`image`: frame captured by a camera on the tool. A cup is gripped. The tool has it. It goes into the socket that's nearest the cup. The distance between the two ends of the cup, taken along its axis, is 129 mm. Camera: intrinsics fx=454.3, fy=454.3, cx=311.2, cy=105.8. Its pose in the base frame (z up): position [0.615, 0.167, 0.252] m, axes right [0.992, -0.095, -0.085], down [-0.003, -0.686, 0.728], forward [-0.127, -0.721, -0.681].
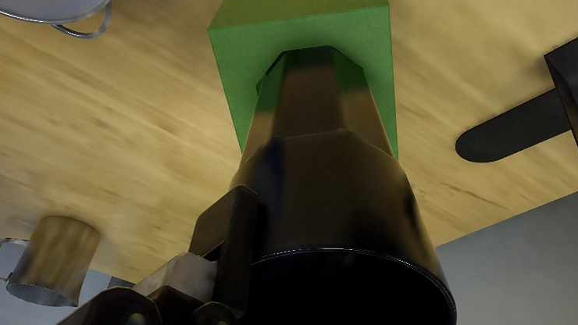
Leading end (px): [315, 91]
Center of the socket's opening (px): [314, 98]
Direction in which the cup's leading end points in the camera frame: [-0.01, -0.57, 0.82]
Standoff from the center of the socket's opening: 3.3 mm
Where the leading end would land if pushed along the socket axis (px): [315, 88]
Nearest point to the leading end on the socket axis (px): [314, 101]

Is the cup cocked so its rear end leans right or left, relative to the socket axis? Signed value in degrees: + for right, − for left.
0.8

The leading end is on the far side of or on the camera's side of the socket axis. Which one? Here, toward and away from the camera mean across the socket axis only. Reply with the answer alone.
Camera's side

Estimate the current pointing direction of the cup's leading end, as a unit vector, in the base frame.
[-0.12, -0.20, -0.97]

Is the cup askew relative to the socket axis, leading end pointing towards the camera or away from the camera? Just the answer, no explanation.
Towards

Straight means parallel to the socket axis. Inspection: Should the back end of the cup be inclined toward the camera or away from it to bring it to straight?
The back end should be inclined 3.9° toward the camera.

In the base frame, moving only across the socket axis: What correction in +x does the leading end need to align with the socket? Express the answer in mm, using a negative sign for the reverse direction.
-0.9

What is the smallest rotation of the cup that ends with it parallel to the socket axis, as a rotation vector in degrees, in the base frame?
[-4, 0, 1]

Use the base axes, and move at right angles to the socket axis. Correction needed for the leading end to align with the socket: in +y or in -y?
-y

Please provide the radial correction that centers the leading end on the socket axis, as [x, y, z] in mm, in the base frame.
[-0.9, -5.8, 1.7]

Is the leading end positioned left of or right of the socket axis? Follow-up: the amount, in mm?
0.5 mm right
